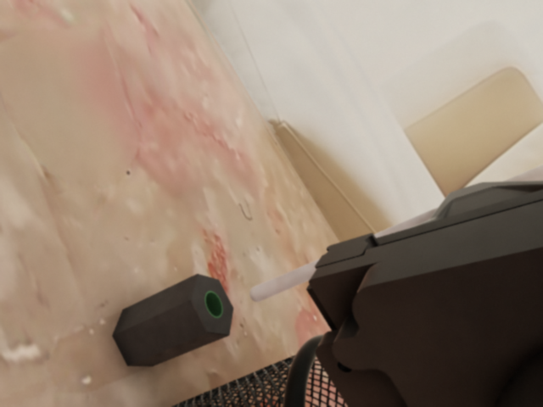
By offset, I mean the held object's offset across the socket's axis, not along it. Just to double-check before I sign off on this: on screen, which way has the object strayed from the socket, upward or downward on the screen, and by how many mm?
Downward, 3.1 mm
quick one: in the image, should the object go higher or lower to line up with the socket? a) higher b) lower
a
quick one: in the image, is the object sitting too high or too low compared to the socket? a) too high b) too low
b
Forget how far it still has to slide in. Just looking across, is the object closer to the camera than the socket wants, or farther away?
closer
